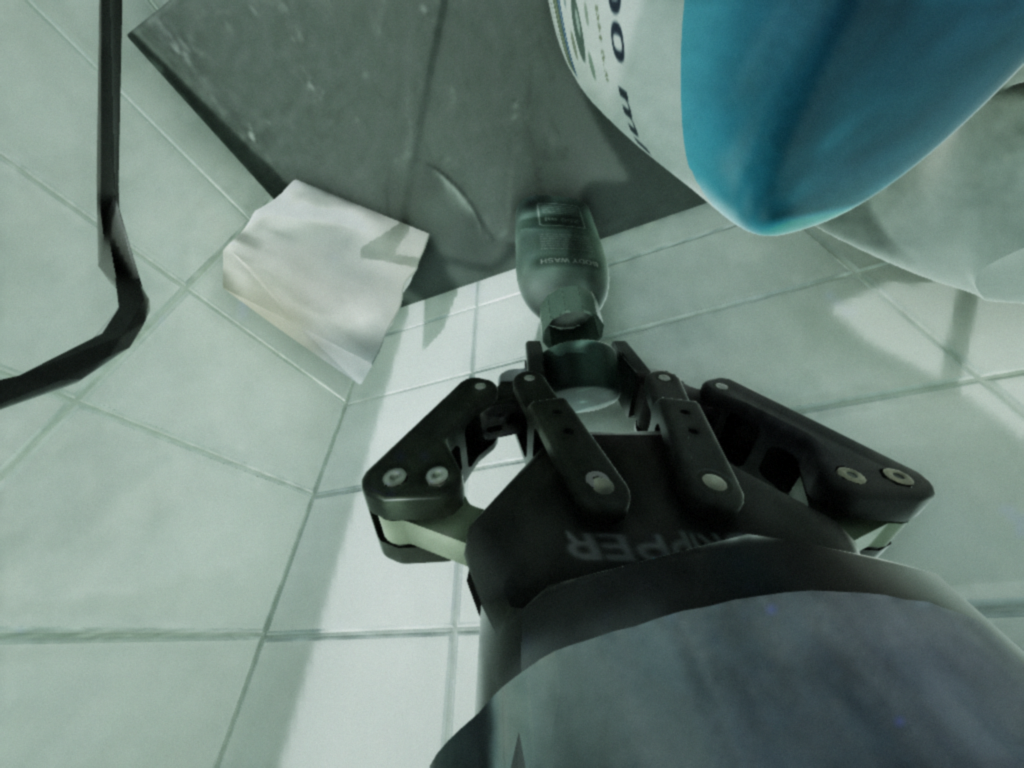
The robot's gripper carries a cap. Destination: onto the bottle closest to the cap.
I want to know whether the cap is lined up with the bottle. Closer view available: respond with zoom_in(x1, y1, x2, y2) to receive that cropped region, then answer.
zoom_in(500, 280, 660, 440)
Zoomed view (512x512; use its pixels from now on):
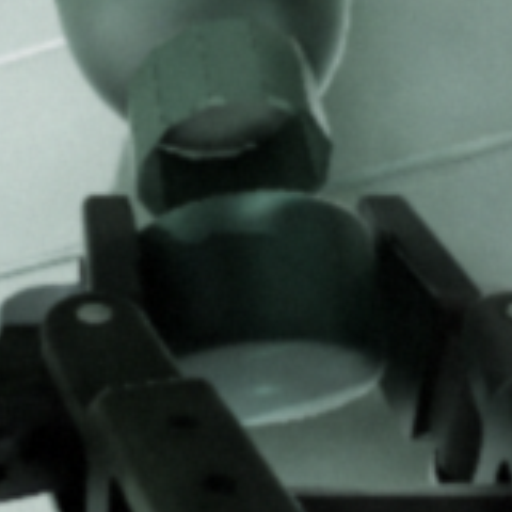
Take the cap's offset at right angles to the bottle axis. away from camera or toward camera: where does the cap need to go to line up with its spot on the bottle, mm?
away from camera, 1.8 mm
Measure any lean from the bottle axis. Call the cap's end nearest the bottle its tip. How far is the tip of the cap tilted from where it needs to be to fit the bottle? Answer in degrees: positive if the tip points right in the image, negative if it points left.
+4°
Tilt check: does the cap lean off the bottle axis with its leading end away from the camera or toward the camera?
Toward
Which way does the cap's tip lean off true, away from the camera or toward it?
Toward
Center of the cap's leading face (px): (244, 247)
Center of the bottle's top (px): (231, 171)
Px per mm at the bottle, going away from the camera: 4.3
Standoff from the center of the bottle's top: 18.6 mm
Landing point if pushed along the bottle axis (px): (228, 164)
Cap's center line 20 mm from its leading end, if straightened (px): (264, 350)
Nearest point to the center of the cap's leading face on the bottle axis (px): (247, 254)
